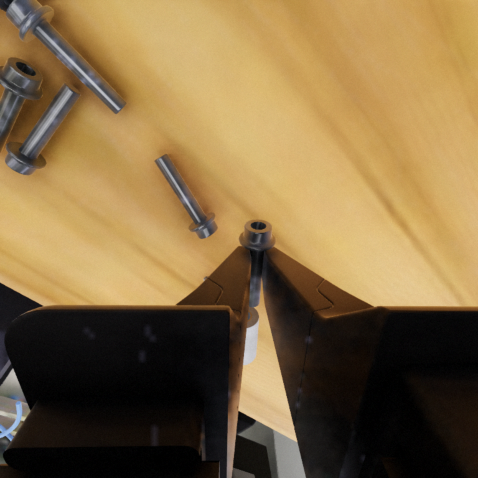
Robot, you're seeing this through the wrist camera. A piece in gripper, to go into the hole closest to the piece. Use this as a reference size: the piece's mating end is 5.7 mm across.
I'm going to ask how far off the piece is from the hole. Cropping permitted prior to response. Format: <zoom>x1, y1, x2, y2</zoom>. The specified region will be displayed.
<zoom>200, 220, 320, 340</zoom>
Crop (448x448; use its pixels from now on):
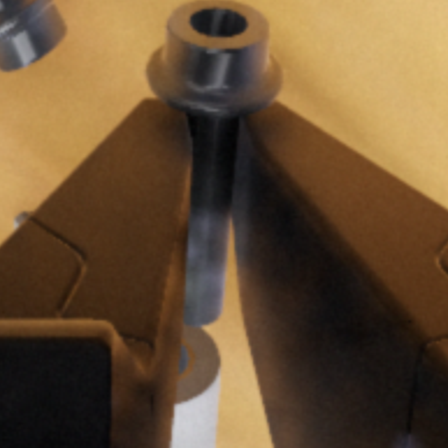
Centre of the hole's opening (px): [159, 357]
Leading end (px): [196, 309]
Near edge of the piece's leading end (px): [195, 329]
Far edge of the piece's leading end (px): [196, 290]
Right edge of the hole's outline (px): [189, 359]
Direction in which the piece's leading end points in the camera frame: [-0.03, 0.84, 0.54]
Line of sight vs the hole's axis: 43°
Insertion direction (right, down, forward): [-0.02, 0.84, 0.54]
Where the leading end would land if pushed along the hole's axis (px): [192, 373]
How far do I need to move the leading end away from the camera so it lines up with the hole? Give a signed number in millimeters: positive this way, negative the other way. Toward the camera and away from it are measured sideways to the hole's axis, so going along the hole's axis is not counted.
2.1
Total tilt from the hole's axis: 1°
